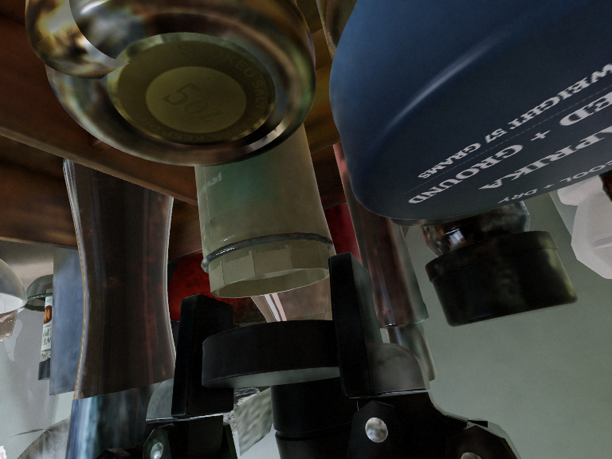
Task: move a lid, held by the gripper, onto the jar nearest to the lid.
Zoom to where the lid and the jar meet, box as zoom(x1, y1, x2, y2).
zoom(90, 180, 360, 450)
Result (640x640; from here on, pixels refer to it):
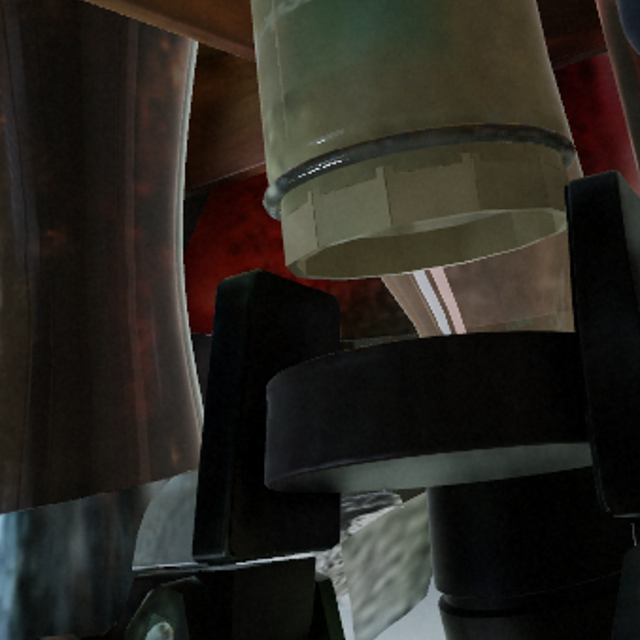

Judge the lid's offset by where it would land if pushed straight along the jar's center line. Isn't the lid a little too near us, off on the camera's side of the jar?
Yes

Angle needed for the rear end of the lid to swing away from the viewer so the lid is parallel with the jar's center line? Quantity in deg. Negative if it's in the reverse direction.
9

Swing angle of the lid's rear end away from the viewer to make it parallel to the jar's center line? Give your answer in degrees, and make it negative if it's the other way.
9
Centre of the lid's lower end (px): (455, 376)
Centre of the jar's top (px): (434, 247)
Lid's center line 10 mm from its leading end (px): (460, 454)
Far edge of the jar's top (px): (438, 268)
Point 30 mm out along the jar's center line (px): (468, 456)
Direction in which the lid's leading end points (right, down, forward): [-0.10, -0.88, 0.47]
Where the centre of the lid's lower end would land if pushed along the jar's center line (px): (433, 240)
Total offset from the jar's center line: 6.2 mm
